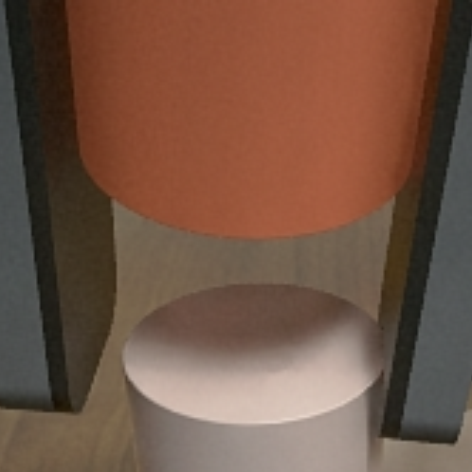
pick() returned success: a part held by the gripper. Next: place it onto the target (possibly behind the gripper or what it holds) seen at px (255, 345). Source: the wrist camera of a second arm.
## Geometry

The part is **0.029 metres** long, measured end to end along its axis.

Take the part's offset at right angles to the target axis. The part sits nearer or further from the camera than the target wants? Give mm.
Further, 3.1 mm.
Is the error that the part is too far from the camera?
Yes
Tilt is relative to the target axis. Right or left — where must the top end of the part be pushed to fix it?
It must be pushed to the left.
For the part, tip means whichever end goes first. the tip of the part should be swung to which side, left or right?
right
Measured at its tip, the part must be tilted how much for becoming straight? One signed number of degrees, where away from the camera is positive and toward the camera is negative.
-9°
